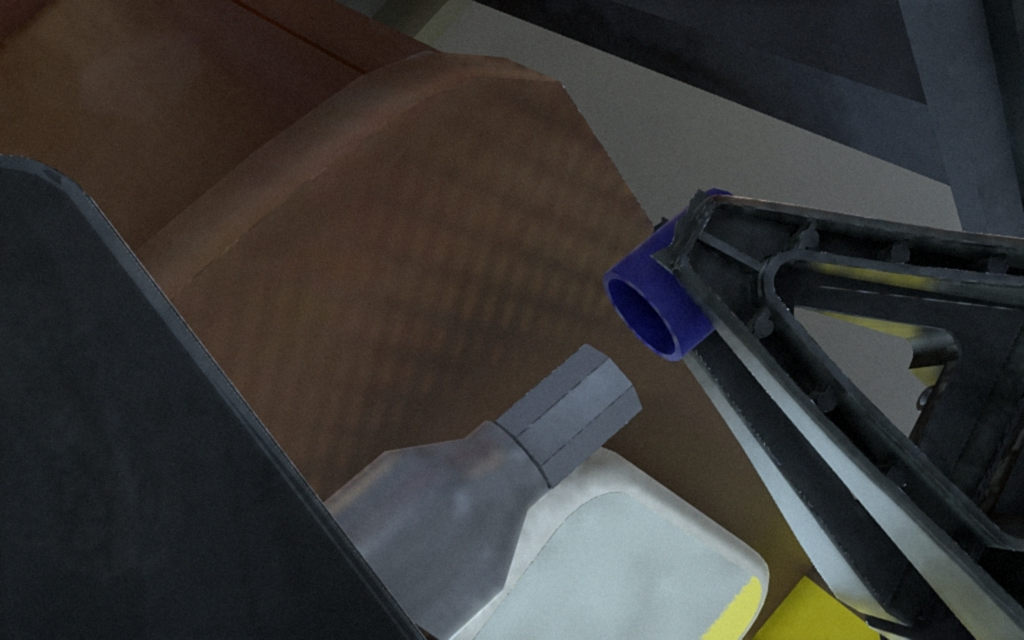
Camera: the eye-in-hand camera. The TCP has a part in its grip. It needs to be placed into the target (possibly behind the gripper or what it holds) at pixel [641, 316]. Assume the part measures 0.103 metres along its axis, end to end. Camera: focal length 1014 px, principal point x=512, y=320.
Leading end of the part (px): x=609, y=379
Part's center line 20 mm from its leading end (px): x=511, y=464
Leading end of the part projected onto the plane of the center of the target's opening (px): x=664, y=333

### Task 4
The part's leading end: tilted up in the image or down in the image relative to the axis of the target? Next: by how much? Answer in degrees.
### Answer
1° up

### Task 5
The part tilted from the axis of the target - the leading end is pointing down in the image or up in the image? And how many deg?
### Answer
1° up

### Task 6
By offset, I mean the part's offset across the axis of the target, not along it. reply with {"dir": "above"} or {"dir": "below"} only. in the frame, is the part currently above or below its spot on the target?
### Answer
{"dir": "below"}

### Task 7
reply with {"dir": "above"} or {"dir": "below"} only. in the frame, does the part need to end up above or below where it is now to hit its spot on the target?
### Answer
{"dir": "above"}

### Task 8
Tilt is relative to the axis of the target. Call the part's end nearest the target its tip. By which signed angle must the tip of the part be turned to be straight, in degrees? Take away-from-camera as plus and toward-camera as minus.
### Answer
-4°

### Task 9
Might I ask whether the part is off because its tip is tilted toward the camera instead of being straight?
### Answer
No

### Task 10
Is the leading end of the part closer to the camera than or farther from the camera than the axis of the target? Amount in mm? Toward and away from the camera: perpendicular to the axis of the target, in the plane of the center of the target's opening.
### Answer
3 mm closer
